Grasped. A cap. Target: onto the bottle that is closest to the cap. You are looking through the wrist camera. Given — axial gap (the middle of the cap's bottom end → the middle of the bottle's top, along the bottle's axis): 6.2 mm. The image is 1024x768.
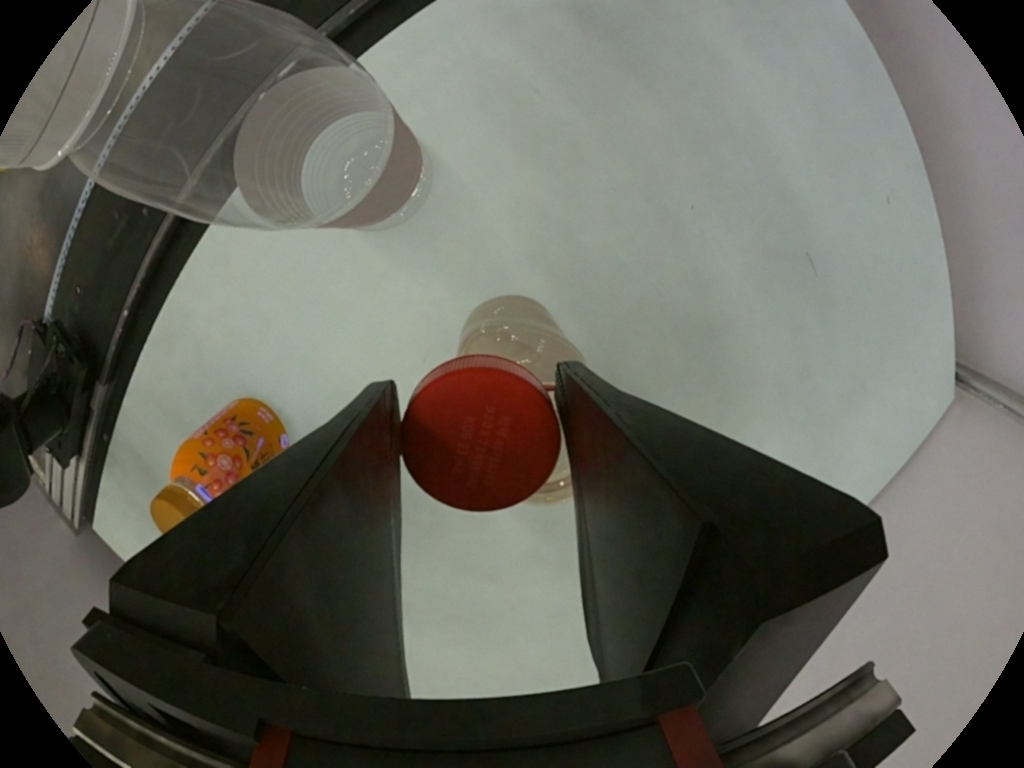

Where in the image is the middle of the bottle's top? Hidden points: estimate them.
[549, 464]
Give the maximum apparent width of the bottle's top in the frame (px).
114
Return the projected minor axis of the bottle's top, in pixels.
91
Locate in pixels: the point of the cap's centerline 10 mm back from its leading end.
[480, 445]
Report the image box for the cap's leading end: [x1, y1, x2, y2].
[405, 354, 555, 490]
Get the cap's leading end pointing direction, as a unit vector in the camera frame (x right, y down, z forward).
[-0.07, -0.32, 0.95]
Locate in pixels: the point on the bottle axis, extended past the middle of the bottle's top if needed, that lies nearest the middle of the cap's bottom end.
[552, 475]
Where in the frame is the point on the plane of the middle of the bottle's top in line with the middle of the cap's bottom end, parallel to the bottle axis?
[480, 417]
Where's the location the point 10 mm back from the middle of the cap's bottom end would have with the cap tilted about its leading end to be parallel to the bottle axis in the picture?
[480, 447]
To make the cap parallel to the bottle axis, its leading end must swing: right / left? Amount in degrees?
1 degree right
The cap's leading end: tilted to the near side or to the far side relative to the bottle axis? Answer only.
Far side
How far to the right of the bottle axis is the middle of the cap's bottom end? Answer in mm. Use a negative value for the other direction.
-17.7
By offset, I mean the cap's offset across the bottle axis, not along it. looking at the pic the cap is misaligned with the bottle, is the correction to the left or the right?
to the right
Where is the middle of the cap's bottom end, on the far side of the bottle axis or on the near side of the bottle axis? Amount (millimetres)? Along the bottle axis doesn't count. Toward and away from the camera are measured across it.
19.3 mm to the near side
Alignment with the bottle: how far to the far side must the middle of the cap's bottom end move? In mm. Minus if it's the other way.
19.3
